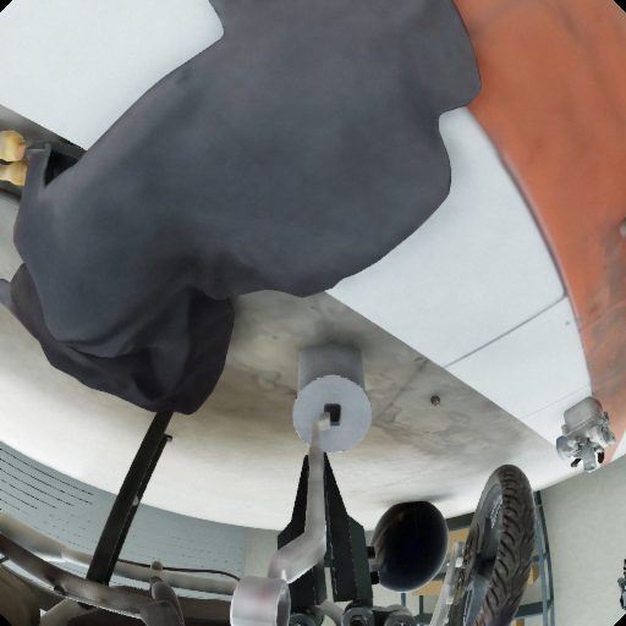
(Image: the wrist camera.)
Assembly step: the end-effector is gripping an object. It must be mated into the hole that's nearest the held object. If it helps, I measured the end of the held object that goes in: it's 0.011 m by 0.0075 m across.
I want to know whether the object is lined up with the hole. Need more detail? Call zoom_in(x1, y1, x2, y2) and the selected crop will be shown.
zoom_in(280, 370, 410, 500)
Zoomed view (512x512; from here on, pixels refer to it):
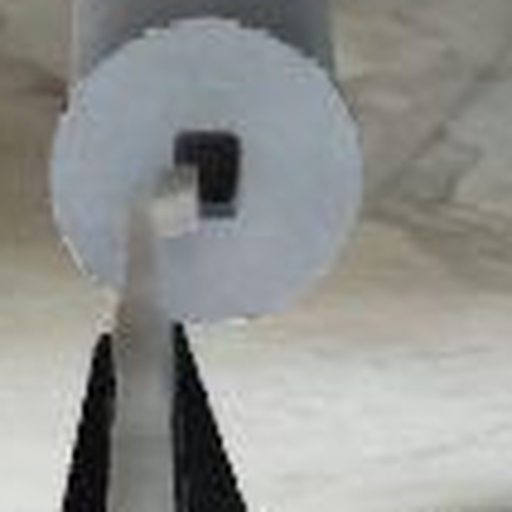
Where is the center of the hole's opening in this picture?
(206, 175)
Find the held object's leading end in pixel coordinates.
(178, 192)
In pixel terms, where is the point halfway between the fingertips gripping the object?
(142, 315)
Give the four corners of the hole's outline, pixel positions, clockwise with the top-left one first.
(173, 131), (242, 132), (240, 219), (171, 218)
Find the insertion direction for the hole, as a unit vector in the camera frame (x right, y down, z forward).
[0.05, 0.20, 0.98]
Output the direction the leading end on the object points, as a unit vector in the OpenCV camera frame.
[0.02, 0.14, 0.99]
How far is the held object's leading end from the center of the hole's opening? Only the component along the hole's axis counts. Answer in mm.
Can't tell exactly when looking along the axis: about 0 to 14 mm. A look from the side would settle it.
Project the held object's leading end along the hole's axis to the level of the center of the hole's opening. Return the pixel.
(178, 190)
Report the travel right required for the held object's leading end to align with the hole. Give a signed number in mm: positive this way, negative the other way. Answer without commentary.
+4.7
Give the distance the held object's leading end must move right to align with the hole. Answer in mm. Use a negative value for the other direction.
+4.7
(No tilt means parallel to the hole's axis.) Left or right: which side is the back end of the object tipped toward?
Right
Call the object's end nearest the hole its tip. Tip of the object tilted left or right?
Left
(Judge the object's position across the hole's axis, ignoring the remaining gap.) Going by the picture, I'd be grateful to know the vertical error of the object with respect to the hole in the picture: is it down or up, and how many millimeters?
Down, 2.5 mm
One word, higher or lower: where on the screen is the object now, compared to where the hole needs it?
lower
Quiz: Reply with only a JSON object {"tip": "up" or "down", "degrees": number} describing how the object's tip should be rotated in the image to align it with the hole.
{"tip": "down", "degrees": 3}
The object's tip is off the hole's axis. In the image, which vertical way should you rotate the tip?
Down
